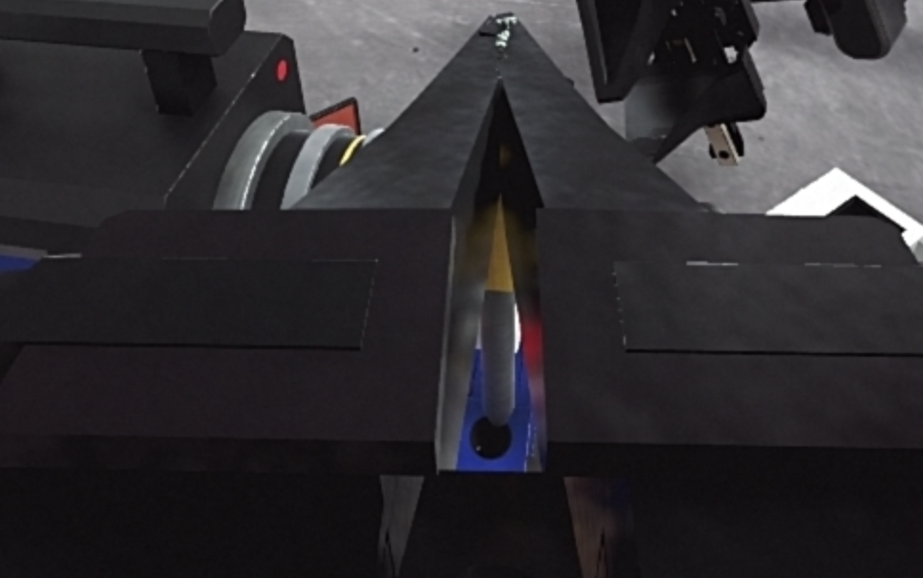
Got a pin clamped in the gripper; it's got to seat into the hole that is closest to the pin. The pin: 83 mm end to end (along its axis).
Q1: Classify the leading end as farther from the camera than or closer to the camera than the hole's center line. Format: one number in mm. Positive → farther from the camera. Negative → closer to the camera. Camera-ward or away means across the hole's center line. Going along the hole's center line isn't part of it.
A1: 3.6

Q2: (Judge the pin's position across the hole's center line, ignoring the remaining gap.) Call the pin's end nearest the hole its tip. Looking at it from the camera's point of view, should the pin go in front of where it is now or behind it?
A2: front

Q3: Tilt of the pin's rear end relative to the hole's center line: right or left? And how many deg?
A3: 0 degrees

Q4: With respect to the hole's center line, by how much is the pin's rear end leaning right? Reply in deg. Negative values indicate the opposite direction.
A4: 0
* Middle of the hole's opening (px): (490, 437)
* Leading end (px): (498, 417)
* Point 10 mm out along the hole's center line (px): (490, 410)
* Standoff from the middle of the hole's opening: 1.0 mm
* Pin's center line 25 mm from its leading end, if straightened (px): (497, 347)
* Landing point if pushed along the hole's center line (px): (498, 420)
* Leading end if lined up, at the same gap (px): (490, 434)
